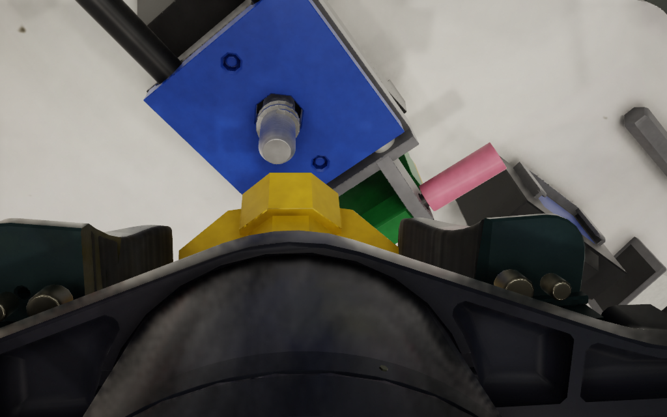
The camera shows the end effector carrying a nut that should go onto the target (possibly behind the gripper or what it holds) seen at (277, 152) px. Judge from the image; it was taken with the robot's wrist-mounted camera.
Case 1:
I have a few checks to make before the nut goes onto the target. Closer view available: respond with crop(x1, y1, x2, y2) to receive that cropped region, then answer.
crop(230, 120, 380, 270)
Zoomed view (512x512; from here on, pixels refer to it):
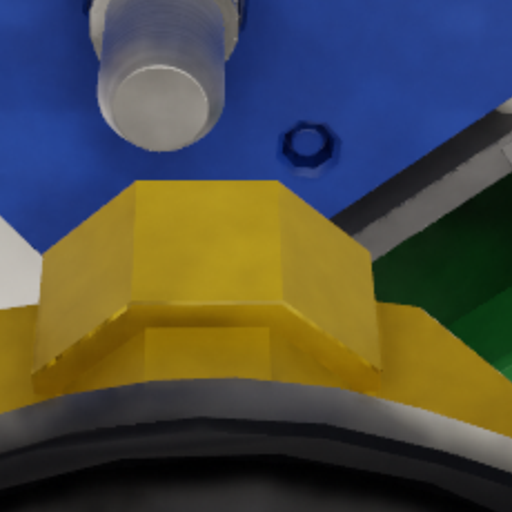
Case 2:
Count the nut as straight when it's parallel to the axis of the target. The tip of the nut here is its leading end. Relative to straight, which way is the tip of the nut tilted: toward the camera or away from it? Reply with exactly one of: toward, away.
toward
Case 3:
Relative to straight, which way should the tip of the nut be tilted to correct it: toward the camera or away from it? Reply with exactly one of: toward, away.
away
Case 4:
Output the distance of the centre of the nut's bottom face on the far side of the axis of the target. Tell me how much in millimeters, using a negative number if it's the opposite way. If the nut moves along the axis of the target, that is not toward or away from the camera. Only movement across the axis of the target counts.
2.4
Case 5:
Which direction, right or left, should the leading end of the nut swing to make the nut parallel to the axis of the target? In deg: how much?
Right, 0.3 degrees
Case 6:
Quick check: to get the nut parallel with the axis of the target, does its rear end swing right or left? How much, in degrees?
Left, 0.3 degrees
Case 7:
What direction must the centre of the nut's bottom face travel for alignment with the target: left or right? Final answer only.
Left
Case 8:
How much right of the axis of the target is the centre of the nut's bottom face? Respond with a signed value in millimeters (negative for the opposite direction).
5.9
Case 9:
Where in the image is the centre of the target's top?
(160, 109)
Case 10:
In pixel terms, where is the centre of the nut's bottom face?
(208, 296)
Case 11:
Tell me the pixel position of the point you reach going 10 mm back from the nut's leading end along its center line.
(208, 364)
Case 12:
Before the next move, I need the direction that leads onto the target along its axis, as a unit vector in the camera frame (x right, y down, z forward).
[-0.07, -0.57, 0.82]
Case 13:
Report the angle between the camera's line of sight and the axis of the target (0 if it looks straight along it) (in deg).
28.6 degrees
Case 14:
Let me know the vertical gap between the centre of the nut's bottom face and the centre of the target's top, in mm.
37.0 mm
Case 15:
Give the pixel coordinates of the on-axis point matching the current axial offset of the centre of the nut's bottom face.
(153, 277)
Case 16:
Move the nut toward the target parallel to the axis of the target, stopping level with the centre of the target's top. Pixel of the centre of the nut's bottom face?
(208, 128)
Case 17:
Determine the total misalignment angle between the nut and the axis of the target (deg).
10.0 degrees
